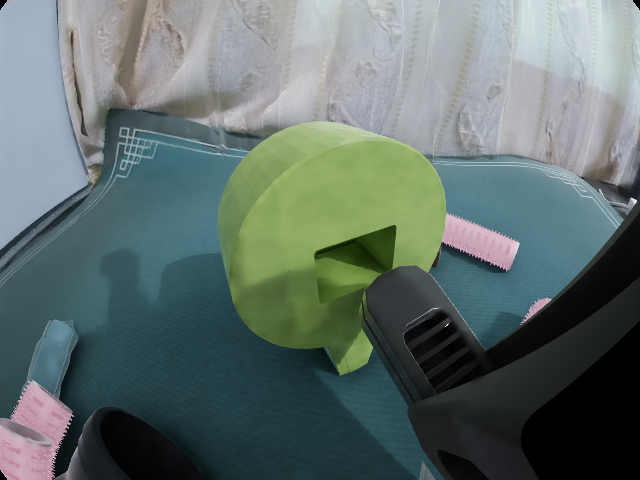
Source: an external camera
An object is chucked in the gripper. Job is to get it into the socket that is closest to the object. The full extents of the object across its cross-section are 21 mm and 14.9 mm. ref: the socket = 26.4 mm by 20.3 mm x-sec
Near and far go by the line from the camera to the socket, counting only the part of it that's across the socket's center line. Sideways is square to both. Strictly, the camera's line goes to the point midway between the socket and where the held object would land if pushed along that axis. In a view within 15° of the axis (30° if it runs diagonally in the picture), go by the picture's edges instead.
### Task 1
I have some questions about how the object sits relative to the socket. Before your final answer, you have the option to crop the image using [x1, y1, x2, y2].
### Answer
[230, 160, 520, 450]
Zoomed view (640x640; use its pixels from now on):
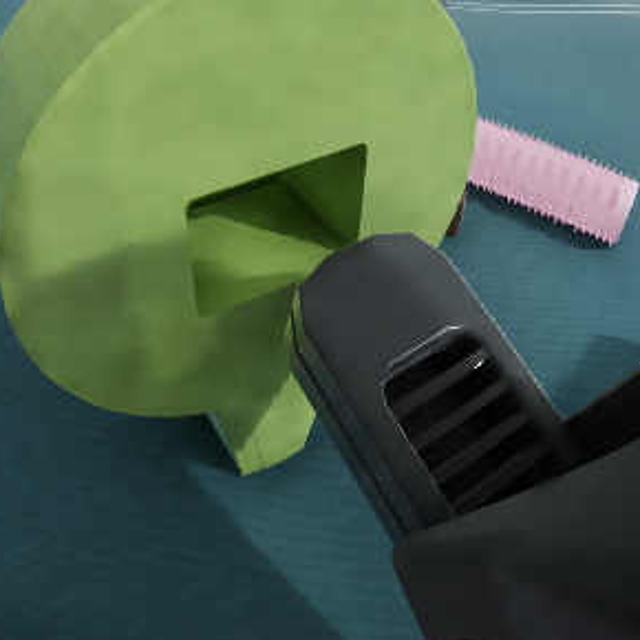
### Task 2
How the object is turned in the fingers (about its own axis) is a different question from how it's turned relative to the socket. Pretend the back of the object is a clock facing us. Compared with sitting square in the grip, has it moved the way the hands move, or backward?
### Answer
It has moved backward, 3°.
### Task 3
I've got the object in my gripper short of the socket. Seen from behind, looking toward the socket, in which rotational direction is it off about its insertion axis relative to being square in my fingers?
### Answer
Counter-clockwise
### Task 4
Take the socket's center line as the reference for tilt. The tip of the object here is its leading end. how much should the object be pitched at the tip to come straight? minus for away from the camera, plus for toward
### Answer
-16°
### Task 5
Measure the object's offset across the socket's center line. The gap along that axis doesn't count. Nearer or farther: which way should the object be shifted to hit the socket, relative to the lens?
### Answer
Nearer
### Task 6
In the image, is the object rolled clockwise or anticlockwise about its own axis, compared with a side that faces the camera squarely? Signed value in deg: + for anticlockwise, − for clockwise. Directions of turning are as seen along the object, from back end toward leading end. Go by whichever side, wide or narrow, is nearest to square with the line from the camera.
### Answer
-25
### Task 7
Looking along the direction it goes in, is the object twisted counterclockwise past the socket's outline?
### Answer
Yes.
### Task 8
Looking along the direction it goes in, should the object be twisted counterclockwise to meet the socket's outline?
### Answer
No.
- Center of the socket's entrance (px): [282, 232]
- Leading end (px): [337, 271]
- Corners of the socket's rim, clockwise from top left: [184, 201], [368, 140], [356, 255], [197, 320]
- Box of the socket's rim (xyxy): [184, 140, 368, 320]
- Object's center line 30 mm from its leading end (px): [464, 465]
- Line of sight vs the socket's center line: 49°
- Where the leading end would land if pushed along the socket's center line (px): [309, 241]
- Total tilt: 18°
